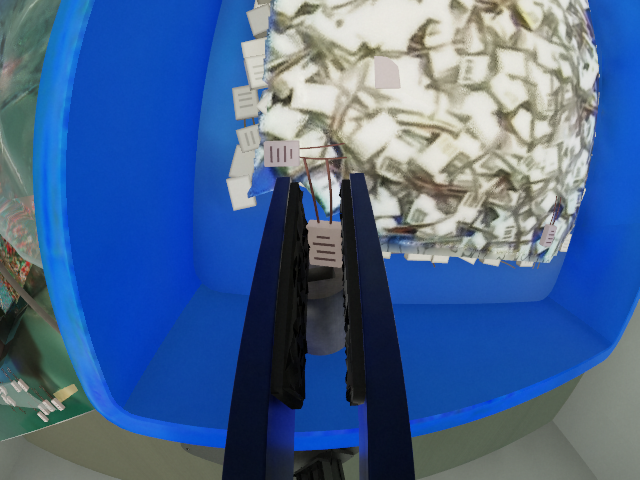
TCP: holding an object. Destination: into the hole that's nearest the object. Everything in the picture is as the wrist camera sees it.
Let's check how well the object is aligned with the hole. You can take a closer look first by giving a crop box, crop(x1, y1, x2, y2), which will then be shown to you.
crop(240, 140, 430, 330)
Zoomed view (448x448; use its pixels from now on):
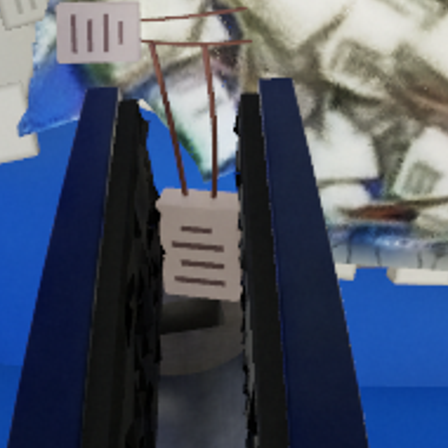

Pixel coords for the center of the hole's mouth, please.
(176, 316)

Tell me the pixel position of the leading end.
(205, 288)

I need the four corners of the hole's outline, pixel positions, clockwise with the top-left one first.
(129, 308), (218, 295), (227, 324), (132, 339)

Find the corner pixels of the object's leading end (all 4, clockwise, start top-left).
(172, 274), (246, 282), (240, 303), (163, 295)

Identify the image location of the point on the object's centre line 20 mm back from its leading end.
(196, 159)

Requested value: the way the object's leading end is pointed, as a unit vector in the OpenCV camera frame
[0.07, 0.82, 0.56]

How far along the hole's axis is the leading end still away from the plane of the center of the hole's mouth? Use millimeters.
3 mm

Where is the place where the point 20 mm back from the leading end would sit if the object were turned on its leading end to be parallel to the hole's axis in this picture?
(194, 156)

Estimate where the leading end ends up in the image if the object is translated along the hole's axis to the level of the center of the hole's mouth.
(206, 306)

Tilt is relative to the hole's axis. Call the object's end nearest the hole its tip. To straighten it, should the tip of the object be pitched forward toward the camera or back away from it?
The tip should be pitched forward toward the camera.

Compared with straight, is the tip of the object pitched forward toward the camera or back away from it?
The tip is pitched back away from the camera.

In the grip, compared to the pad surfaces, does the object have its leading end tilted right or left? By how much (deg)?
0°

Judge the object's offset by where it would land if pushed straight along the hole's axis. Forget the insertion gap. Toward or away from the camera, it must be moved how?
Toward the camera

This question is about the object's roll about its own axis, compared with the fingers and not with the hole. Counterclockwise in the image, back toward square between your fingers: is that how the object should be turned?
Yes

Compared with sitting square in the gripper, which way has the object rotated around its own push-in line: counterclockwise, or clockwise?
It has rotated clockwise, by 13 degrees.

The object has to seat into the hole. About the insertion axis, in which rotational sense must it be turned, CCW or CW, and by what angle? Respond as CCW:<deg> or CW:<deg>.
CCW:23
